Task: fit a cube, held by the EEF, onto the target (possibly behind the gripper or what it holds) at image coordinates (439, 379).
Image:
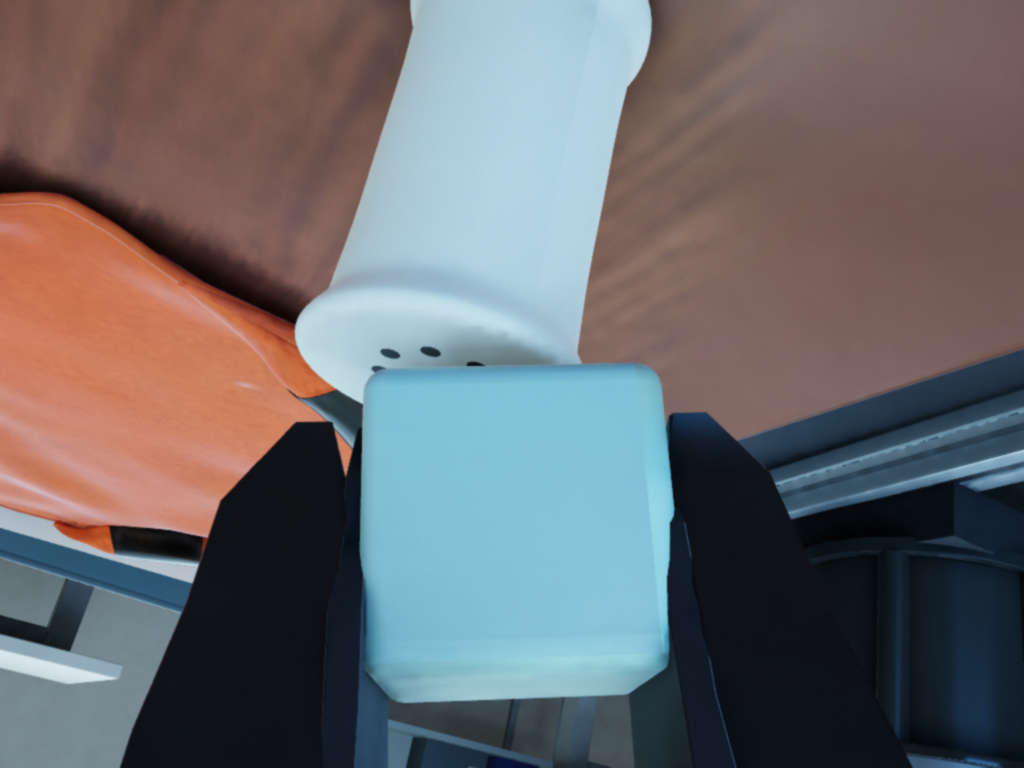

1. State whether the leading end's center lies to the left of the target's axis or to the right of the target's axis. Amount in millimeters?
Right, 7.2 mm
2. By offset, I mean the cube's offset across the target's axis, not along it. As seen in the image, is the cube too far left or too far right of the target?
Too far right
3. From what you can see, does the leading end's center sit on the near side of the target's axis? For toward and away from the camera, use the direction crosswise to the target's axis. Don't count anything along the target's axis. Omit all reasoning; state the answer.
Yes
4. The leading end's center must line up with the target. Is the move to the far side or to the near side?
Far side
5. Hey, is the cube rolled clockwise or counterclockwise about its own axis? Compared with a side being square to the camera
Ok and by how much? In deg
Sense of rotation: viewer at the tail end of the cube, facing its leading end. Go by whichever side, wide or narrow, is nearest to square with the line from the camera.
Clockwise, 2°
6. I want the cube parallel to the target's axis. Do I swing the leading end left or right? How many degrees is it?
Right, 14°
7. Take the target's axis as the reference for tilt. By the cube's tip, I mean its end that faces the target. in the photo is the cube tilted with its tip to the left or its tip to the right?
left
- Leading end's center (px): x=508, y=411
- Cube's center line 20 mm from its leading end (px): x=517, y=627
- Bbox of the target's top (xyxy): [292, 301, 587, 440]
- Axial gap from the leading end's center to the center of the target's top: 3.2 mm
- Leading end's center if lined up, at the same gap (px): x=431, y=408
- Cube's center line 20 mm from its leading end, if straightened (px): x=462, y=621
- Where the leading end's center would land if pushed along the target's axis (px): x=515, y=381
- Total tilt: 14°
